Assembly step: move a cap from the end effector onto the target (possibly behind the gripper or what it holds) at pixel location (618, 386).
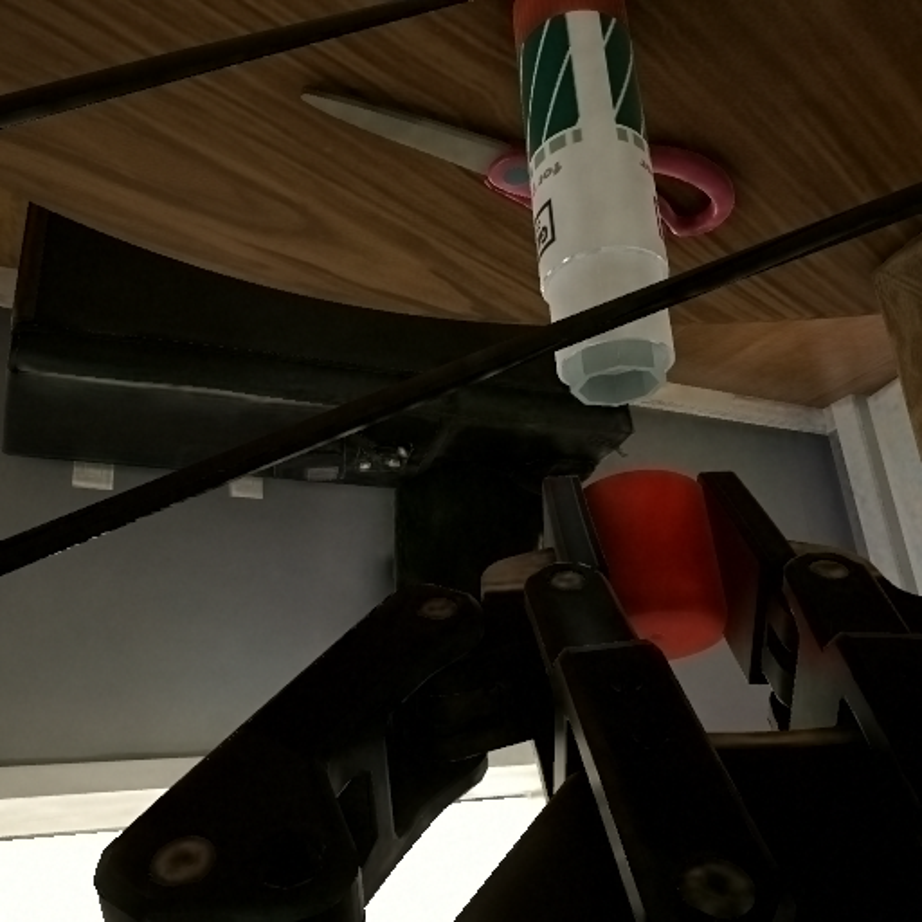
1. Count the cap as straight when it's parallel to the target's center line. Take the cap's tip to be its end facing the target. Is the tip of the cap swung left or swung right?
It's swung left.
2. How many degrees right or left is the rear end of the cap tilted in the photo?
2° right.
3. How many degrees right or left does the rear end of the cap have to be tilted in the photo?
2° left.
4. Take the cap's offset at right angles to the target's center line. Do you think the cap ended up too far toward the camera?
No
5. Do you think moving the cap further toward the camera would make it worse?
No
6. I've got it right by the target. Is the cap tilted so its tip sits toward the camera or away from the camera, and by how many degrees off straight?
Tip away from the camera, 14°
